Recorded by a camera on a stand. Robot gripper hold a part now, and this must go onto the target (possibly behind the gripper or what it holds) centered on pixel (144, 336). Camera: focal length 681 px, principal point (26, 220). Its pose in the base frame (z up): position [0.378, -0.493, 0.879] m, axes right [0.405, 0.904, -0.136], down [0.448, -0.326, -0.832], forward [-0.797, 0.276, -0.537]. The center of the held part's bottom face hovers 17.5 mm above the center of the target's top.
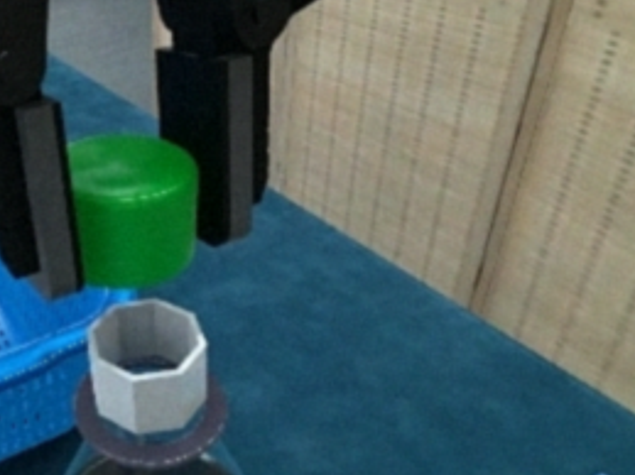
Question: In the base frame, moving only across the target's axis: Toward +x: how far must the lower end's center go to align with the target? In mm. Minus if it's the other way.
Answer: 10.0
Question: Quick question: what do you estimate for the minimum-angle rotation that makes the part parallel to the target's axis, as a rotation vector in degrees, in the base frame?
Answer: [4, 1, 0]
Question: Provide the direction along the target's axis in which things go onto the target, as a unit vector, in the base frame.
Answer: [0.00, 0.00, -1.00]
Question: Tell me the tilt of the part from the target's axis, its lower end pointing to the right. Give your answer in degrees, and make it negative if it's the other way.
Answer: -3
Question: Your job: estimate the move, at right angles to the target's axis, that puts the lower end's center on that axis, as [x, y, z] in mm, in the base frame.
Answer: [10.0, -0.9, 0.0]
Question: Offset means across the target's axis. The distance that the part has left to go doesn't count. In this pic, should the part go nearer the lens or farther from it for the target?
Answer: Nearer
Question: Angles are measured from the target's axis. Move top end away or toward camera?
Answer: toward
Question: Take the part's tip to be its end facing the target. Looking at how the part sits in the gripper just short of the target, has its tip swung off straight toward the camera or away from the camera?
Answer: Its tip has swung 2° toward the camera.
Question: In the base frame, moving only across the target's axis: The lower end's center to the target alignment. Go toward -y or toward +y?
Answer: -y
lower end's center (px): (118, 245)
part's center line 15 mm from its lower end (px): (117, 181)
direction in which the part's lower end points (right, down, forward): [0.08, 0.86, 0.51]
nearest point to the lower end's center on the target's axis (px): (140, 270)
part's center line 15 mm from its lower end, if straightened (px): (114, 183)
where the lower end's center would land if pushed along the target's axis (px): (123, 309)
